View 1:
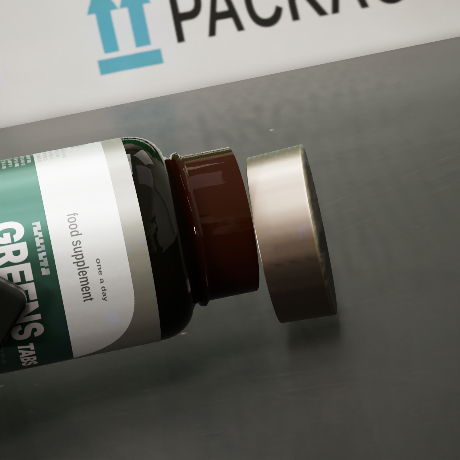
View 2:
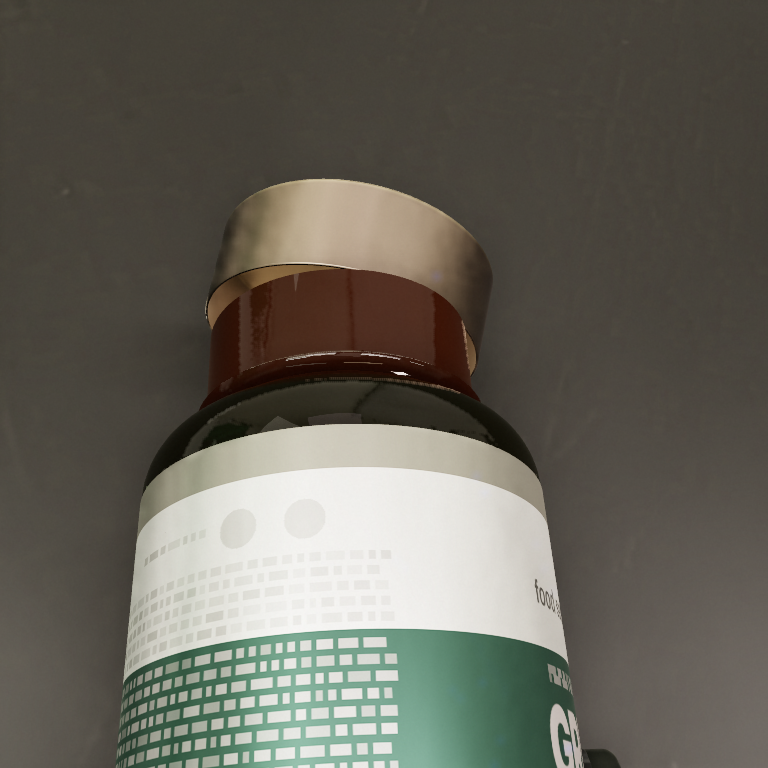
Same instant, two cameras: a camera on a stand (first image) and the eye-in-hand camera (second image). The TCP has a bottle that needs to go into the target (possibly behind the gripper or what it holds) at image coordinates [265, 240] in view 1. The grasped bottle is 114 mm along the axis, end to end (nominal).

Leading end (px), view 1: [241, 219]
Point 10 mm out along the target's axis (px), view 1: [233, 246]
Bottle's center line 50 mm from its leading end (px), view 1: [82, 250]
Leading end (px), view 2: [339, 346]
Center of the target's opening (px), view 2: [341, 342]
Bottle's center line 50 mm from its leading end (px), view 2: [346, 625]
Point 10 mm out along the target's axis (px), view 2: [330, 389]
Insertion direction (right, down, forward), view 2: [0.17, -0.88, 0.44]
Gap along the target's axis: 0.55 cm
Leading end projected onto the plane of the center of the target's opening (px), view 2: [345, 320]
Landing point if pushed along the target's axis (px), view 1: [259, 215]
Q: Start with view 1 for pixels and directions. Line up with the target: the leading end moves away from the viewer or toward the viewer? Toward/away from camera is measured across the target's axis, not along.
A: Away
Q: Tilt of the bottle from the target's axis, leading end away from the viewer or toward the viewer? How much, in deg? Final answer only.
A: Away, 13 degrees
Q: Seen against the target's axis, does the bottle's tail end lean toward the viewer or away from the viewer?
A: Toward
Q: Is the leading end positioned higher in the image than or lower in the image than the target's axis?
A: Higher
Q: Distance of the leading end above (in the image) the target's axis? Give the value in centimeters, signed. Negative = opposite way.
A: +0.79
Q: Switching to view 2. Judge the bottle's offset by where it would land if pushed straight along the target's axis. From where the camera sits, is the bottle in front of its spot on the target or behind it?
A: in front
